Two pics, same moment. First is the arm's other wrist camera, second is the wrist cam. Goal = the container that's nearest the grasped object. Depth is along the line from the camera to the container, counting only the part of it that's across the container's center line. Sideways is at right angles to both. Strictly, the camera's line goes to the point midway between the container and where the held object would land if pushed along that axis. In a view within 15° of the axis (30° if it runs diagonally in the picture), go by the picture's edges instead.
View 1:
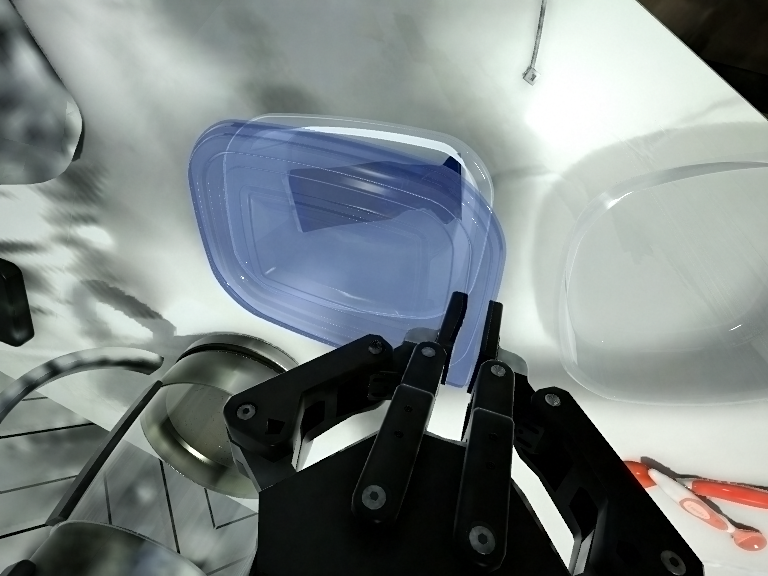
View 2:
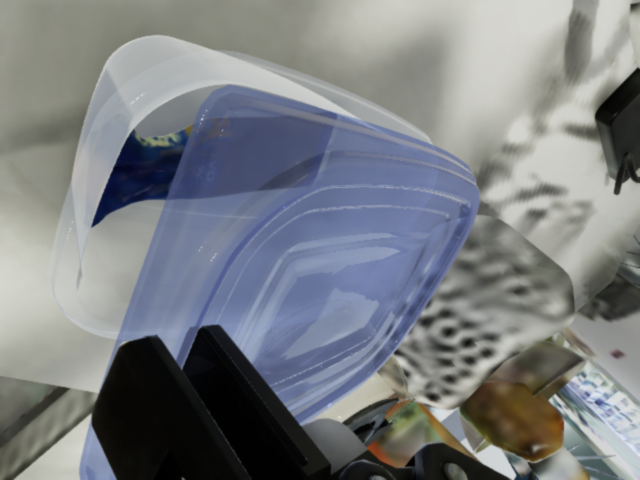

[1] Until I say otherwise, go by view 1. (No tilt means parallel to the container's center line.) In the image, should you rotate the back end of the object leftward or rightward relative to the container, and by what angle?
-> Rightward, 12°

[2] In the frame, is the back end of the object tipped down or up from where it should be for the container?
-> down

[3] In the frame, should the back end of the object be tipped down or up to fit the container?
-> up

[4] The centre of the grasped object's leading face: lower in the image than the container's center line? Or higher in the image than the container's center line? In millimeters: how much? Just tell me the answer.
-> 0 mm
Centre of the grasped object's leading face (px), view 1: [332, 257]
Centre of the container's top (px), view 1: [349, 228]
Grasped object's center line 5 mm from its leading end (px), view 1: [327, 262]
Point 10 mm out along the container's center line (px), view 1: [345, 234]
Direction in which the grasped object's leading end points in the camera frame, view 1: [0.38, -0.57, 0.73]
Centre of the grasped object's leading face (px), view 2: [336, 305]
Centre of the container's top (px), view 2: [286, 235]
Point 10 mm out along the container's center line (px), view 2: [298, 252]
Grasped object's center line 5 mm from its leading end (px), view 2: [346, 314]
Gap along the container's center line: 38 mm
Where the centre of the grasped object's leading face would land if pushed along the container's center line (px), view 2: [284, 235]
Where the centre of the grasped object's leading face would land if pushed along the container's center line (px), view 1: [351, 228]

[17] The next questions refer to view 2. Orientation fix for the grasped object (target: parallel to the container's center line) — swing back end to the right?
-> No

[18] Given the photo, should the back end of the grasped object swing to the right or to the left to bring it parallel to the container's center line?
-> Left

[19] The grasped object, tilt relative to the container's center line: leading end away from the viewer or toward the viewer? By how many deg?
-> Toward, 5°

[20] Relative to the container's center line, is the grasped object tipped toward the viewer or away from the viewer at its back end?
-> Away
